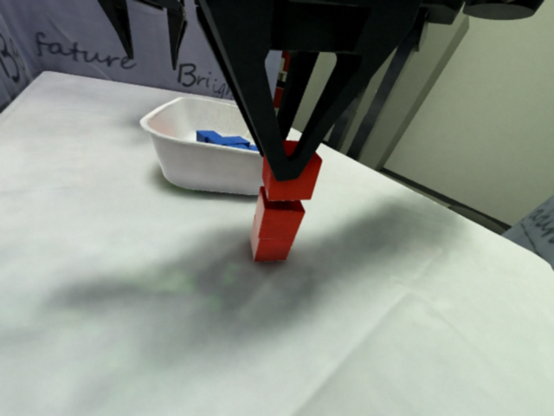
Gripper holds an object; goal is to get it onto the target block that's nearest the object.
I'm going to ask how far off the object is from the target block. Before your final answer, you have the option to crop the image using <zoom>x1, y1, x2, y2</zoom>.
<zoom>240, 120, 340, 220</zoom>
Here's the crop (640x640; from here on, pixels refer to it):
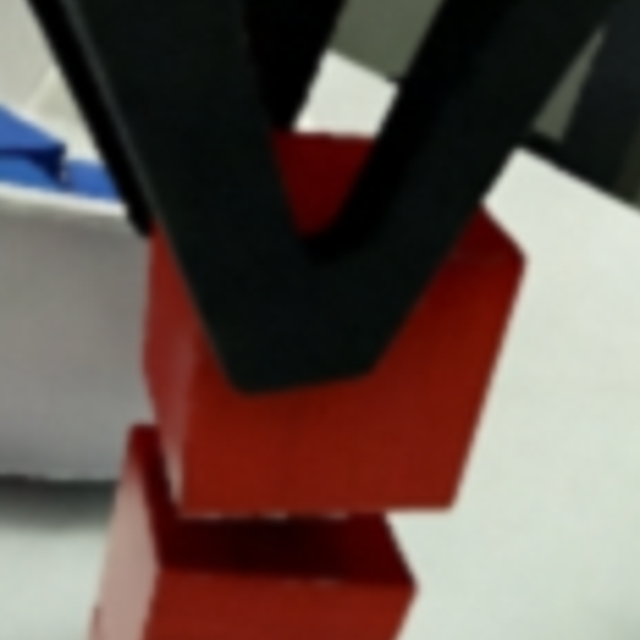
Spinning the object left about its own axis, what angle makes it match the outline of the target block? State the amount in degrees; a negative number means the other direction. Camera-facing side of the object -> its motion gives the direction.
1.0
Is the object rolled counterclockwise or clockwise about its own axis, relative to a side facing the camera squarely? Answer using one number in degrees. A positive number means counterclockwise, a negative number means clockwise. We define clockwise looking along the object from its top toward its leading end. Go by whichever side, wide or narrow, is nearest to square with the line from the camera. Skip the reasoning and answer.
18.3
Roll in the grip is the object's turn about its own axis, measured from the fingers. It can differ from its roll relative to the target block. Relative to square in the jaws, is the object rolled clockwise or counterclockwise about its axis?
Clockwise
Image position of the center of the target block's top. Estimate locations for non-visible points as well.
[269, 498]
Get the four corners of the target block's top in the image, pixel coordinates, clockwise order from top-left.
[129, 417], [355, 442], [425, 587], [159, 568]
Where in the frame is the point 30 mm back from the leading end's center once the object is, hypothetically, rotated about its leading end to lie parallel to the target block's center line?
[361, 192]
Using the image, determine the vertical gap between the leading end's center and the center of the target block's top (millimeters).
9.0 mm
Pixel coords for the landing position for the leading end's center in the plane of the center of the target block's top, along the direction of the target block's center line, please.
[270, 499]
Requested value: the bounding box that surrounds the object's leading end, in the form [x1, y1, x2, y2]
[140, 368, 456, 522]
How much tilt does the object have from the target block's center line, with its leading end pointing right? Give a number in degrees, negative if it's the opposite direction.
5.6
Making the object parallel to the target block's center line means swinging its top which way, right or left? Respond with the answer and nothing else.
Right
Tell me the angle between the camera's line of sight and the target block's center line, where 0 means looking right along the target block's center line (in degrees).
58.2°
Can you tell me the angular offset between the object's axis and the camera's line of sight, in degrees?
57.4°
